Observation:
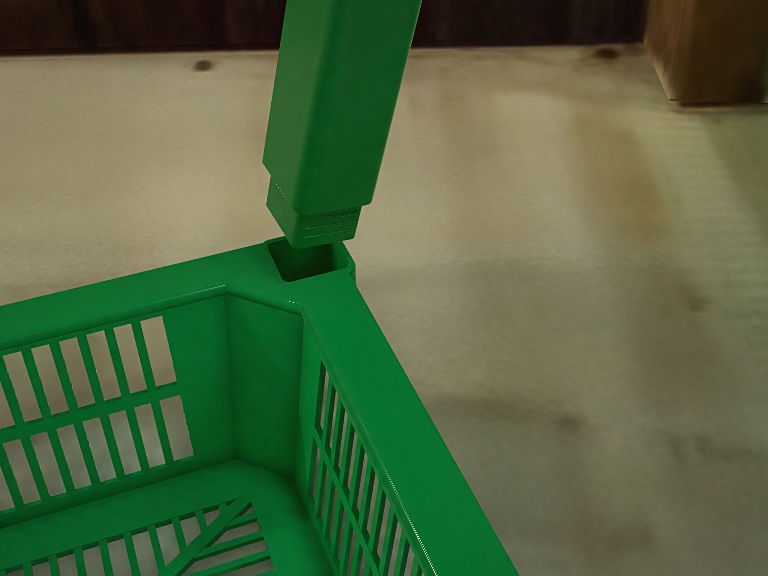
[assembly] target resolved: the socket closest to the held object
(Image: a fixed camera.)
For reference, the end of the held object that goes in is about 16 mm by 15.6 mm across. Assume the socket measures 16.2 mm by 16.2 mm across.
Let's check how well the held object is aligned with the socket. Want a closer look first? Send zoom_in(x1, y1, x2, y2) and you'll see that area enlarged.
zoom_in(90, 20, 460, 390)
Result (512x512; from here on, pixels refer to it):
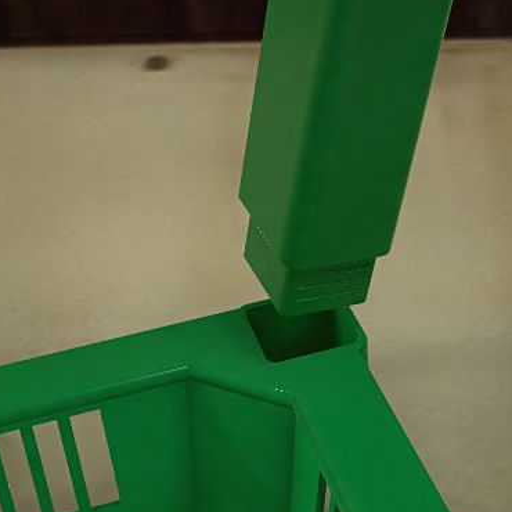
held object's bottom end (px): (306,280)
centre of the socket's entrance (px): (300,324)
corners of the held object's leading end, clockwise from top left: (243,257), (328,243), (369,302), (282,318)
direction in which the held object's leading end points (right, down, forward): [-0.20, 0.72, 0.66]
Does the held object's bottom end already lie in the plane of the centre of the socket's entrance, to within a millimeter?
no
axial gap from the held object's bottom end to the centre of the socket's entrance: 13.0 mm
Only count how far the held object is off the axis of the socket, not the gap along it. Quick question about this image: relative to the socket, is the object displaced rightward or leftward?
It's displaced rightward.
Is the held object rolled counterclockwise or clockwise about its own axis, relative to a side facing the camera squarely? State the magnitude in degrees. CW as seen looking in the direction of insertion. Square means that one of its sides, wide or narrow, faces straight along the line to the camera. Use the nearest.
counterclockwise, 31.9°
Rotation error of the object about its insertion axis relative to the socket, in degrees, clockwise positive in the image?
-7.4
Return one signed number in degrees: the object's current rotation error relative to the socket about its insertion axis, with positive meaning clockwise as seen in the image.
-7.4
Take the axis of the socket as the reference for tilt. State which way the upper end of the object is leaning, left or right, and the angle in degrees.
Right, 12.6 degrees
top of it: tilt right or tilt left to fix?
left
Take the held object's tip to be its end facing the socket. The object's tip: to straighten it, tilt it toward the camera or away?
Toward, by 3.9°.
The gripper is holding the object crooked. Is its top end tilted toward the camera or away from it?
toward
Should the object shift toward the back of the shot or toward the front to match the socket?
Toward the back
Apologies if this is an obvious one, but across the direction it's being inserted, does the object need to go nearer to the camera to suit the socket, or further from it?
further
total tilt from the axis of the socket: 13.2°
